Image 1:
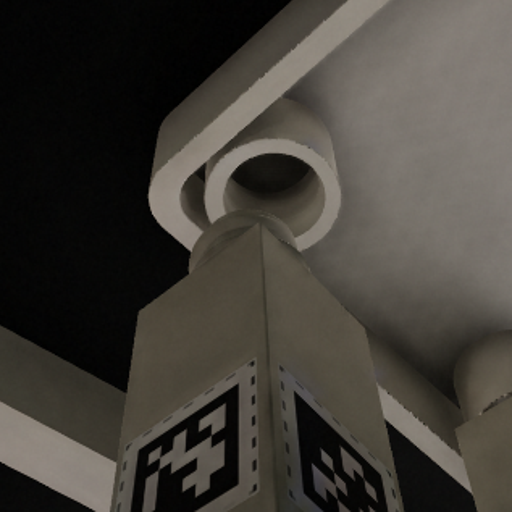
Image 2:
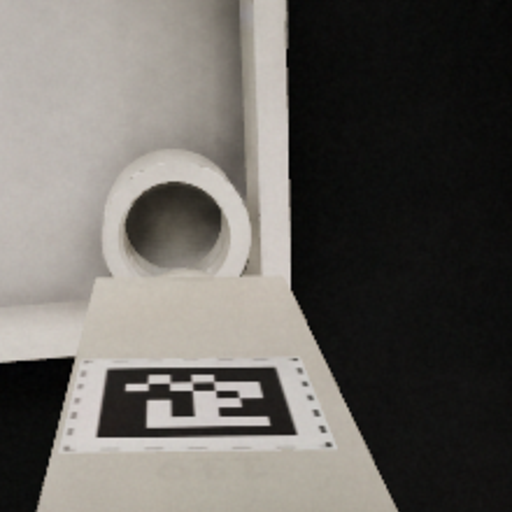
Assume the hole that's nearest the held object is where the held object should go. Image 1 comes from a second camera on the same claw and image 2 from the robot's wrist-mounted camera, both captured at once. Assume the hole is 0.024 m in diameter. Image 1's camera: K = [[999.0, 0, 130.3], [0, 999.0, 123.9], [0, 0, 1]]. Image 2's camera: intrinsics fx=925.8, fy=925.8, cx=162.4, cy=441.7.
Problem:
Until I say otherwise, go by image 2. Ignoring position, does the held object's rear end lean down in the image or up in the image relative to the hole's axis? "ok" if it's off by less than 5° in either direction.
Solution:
ok

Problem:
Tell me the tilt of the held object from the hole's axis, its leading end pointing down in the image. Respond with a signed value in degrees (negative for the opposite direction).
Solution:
-1

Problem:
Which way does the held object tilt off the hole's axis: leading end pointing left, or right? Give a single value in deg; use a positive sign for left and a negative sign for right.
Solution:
-2

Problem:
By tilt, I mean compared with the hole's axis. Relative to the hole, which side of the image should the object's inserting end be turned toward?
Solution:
Left

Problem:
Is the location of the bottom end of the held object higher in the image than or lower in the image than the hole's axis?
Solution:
Lower
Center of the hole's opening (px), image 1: (273, 198)
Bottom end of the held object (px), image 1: (248, 249)
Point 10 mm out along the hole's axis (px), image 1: (275, 219)
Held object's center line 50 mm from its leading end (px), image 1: (253, 405)
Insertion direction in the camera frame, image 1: [0.10, -0.42, 0.90]
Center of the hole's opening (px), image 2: (174, 238)
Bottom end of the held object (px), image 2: (185, 319)
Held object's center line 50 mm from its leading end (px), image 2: (194, 424)
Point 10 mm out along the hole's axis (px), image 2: (176, 248)
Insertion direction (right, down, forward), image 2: [-0.03, -0.40, 0.92]
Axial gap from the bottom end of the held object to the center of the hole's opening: 32.7 mm
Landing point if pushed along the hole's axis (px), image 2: (178, 278)
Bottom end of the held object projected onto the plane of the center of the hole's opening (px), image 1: (247, 175)

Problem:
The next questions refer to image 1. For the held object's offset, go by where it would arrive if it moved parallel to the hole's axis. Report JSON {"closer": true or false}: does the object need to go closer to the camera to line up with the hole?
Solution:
{"closer": false}
